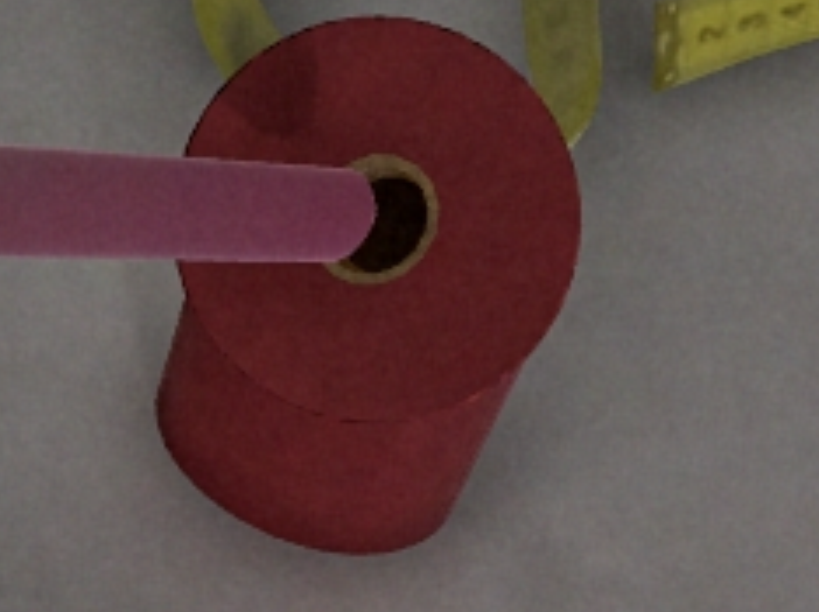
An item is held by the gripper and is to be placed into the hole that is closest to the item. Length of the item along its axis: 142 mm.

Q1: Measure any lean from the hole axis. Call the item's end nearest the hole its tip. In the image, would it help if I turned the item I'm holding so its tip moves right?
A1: No
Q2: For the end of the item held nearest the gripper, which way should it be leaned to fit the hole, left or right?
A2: right
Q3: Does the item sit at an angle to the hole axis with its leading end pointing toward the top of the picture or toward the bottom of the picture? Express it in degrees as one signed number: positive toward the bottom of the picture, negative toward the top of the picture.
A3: 1
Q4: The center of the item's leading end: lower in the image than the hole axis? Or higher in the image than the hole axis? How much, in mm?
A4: higher, 0.3 mm
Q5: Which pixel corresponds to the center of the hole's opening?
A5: (374, 219)
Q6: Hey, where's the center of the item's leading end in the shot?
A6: (353, 214)
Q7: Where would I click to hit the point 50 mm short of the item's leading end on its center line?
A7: (75, 199)
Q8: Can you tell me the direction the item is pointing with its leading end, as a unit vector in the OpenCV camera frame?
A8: [0.60, 0.01, 0.80]
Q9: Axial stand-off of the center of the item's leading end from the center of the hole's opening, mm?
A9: Unclear when looking along the axis: roughly 1 to 32 mm. A side view would settle it.
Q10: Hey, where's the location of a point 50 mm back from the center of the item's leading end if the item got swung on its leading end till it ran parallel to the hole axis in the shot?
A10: (323, 201)
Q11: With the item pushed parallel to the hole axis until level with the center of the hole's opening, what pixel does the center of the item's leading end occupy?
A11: (360, 217)
